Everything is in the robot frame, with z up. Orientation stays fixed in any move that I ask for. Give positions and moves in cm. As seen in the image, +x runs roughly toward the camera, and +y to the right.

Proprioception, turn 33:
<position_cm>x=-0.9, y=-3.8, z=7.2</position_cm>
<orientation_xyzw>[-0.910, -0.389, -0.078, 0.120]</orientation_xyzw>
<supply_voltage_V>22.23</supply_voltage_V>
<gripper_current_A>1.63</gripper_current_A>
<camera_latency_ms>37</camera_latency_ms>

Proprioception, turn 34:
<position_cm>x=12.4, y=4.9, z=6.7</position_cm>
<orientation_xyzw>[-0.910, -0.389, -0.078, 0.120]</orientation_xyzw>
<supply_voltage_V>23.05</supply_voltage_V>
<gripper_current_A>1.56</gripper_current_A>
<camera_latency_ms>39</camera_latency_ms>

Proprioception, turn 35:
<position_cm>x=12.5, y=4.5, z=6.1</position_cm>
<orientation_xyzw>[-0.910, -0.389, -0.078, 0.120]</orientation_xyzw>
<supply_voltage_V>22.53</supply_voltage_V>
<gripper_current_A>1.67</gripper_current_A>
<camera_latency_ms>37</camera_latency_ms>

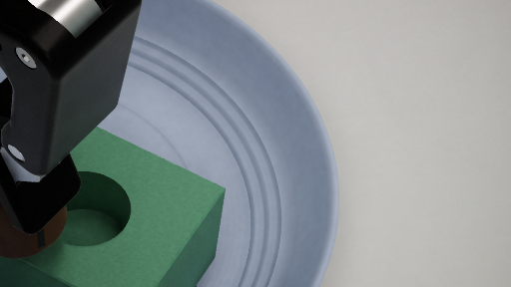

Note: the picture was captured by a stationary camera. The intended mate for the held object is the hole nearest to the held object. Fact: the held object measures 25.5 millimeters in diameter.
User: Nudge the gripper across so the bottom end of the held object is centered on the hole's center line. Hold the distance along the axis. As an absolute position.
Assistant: x=11.5, y=6.2, z=6.1
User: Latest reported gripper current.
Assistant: 1.67 A
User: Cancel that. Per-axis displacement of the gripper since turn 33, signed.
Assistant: x=13.4, y=8.3, z=-1.1
